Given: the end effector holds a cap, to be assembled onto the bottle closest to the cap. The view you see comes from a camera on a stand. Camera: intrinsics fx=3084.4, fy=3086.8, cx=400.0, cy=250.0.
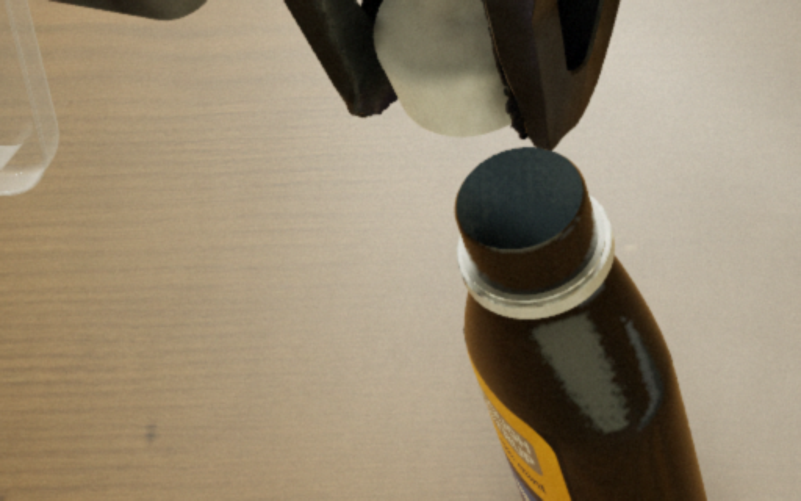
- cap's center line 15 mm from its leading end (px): [453, 15]
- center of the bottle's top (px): [519, 197]
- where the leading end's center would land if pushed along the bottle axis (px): [519, 196]
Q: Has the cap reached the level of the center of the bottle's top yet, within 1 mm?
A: no
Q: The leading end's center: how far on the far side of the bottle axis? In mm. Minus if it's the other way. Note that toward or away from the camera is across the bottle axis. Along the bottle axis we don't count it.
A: 0.3
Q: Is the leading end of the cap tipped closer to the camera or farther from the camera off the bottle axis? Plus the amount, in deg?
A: farther, 1.3°
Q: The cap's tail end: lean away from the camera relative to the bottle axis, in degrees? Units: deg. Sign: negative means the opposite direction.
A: -1.3
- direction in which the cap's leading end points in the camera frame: [0.31, 0.54, 0.78]
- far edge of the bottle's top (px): [503, 148]
